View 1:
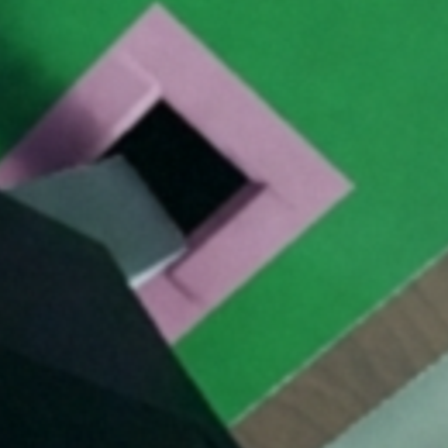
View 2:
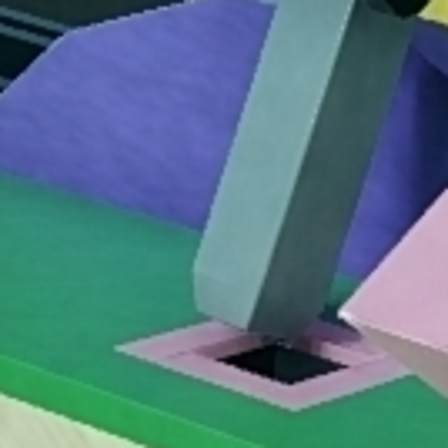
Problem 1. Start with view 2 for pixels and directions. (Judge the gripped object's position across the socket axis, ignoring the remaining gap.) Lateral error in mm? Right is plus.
-3.9 mm
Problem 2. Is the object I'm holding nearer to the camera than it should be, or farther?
It's farther than it should be.
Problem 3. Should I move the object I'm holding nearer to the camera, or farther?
I should move it nearer.
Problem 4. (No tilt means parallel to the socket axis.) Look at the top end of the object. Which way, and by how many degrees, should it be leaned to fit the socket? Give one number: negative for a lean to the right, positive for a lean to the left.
+14.0°
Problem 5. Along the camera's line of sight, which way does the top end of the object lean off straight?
Away from the camera
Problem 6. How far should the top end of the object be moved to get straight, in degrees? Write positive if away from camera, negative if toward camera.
-12.9°
